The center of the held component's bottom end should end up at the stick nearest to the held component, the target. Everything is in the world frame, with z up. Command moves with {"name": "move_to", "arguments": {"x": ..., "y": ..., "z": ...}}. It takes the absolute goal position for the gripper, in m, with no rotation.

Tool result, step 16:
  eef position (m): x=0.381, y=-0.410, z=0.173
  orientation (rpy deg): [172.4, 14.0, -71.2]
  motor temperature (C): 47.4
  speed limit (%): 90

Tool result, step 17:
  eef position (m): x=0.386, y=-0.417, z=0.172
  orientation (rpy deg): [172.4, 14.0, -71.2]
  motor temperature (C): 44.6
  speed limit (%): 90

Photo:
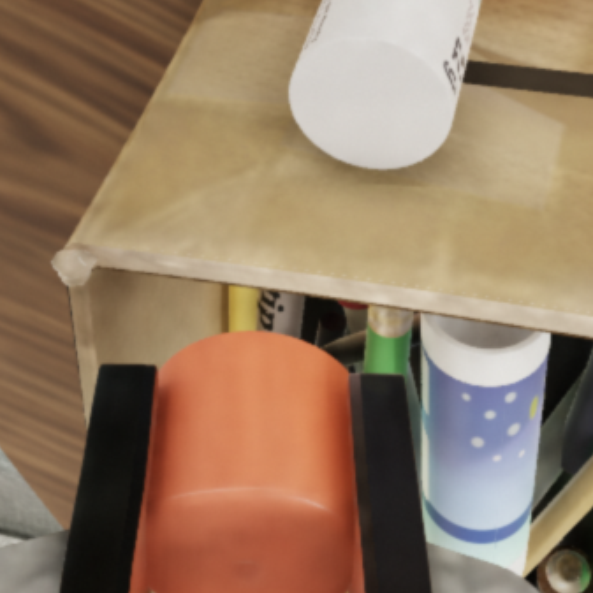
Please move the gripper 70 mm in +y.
{"name": "move_to", "arguments": {"x": 0.386, "y": -0.347, "z": 0.172}}
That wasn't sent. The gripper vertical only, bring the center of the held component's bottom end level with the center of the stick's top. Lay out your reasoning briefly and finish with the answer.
Now at x=0.386, y=-0.417, z=0.172
Move by x=0.000, y=0.000, z=-0.058
x: 0.386 + 0.000 = 0.386
y: -0.417 + 0.000 = -0.417
z: 0.172 - 0.058 = 0.114
=> {"name": "move_to", "arguments": {"x": 0.386, "y": -0.417, "z": 0.114}}
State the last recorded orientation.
[172.4, 14.0, -71.2]
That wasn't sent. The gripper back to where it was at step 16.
{"name": "move_to", "arguments": {"x": 0.381, "y": -0.410, "z": 0.173}}
